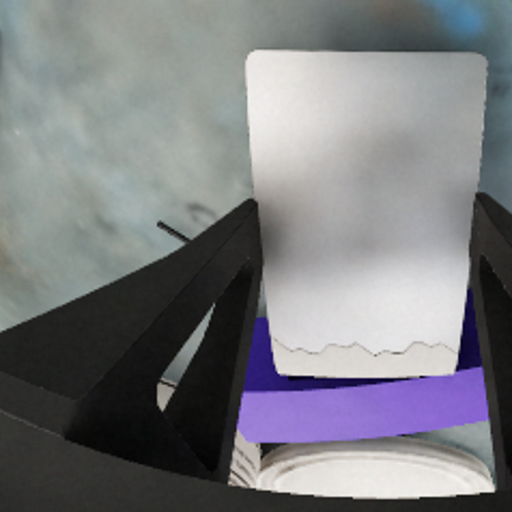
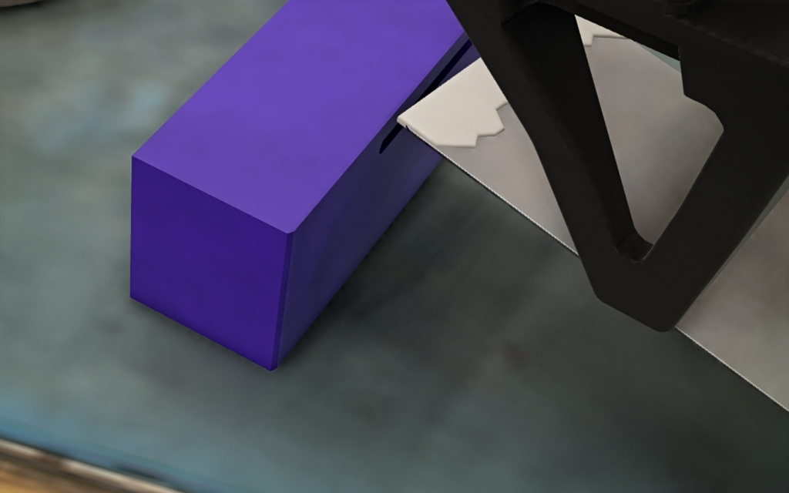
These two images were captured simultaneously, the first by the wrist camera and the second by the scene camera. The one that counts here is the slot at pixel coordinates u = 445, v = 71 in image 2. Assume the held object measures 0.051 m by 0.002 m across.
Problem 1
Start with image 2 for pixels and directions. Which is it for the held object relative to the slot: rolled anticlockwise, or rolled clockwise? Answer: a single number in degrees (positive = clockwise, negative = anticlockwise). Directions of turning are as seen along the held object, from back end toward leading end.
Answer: -1
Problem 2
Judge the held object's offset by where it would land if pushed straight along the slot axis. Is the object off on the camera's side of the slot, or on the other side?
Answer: the camera's side
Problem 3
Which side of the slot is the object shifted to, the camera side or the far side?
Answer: The camera side, 5.5 mm.
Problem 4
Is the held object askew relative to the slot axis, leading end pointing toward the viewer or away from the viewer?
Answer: away
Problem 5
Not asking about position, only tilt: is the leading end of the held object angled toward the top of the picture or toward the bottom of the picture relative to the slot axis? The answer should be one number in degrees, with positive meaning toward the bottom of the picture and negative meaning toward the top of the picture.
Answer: -10
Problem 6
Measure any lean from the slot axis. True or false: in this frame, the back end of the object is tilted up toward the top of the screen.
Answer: False
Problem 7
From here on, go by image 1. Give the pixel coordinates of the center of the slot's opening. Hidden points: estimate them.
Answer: (370, 370)
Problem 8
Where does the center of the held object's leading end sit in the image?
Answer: (365, 375)
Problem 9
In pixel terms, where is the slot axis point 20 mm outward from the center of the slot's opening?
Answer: (354, 328)
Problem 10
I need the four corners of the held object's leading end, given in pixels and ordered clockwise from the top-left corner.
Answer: (278, 369), (453, 370), (454, 374), (277, 374)
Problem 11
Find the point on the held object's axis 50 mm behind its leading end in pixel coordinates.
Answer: (365, 235)
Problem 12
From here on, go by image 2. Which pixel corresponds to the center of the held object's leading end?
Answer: (485, 55)
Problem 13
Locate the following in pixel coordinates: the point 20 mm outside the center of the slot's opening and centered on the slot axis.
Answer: (539, 114)
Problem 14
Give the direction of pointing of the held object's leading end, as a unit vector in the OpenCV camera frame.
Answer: [-0.74, -0.58, 0.34]
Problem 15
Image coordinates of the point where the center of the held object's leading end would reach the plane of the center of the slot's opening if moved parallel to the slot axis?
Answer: (451, 40)
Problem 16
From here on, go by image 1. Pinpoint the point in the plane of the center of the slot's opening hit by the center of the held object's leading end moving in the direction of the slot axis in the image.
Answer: (371, 389)
